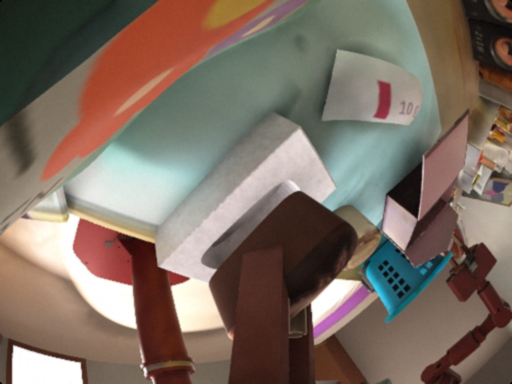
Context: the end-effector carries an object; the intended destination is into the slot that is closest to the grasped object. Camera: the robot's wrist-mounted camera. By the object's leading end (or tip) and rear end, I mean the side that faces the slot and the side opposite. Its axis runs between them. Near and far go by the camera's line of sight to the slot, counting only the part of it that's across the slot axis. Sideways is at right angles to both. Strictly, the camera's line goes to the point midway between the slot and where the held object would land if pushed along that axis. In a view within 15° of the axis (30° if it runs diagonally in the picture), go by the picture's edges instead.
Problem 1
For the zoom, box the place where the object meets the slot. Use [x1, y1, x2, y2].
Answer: [170, 140, 390, 360]
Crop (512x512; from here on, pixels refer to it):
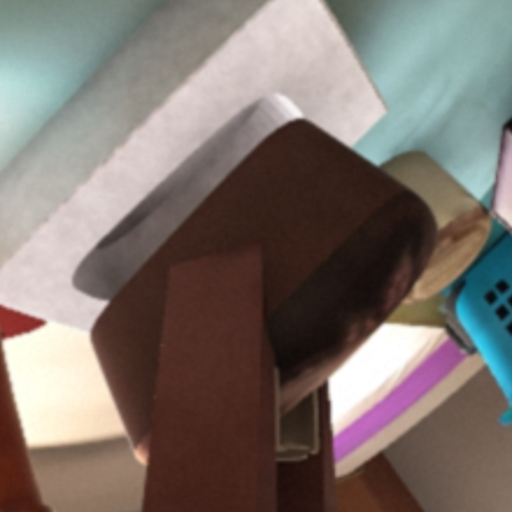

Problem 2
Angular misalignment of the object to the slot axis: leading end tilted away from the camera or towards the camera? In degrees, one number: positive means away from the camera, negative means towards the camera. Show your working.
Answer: If it were straight, the object would be seen about 55° from end-on
It's seen about 46° from end-on
Its rear end leans 55 - 46 = 9° towards the camera, so its leading end points away from the camera
So: +9
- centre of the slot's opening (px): (188, 209)
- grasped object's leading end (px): (213, 252)
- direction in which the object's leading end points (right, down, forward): [-0.41, -0.38, 0.83]
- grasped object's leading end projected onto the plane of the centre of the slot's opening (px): (185, 204)
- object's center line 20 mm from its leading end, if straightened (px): (251, 313)
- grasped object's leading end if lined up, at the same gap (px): (216, 256)
